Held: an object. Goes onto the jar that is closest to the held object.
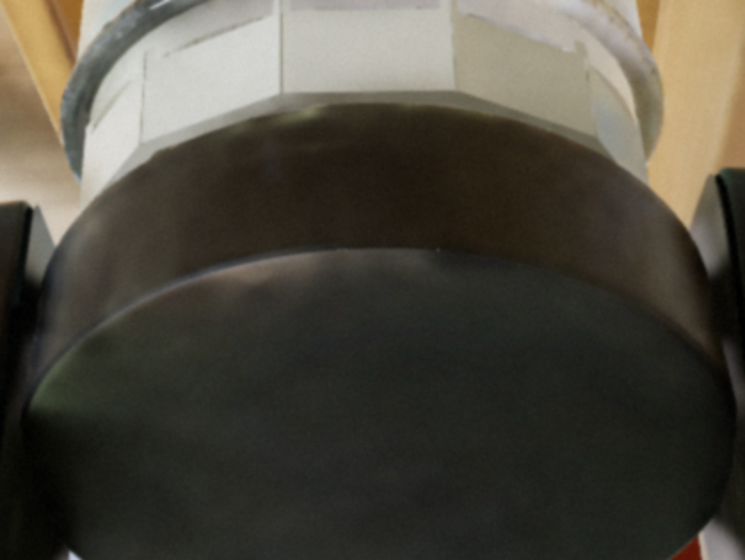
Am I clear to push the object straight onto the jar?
Not yet. Swing the object's tail end 11° to the far side, pivoting on its leading end. Shift the object 1 mm to the near side. Then slide it straight on.
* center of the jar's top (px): x=362, y=253
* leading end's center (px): x=369, y=342
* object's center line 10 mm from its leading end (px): x=375, y=456
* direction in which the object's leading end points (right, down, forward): [0.02, -0.71, 0.71]
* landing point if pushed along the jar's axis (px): x=366, y=257
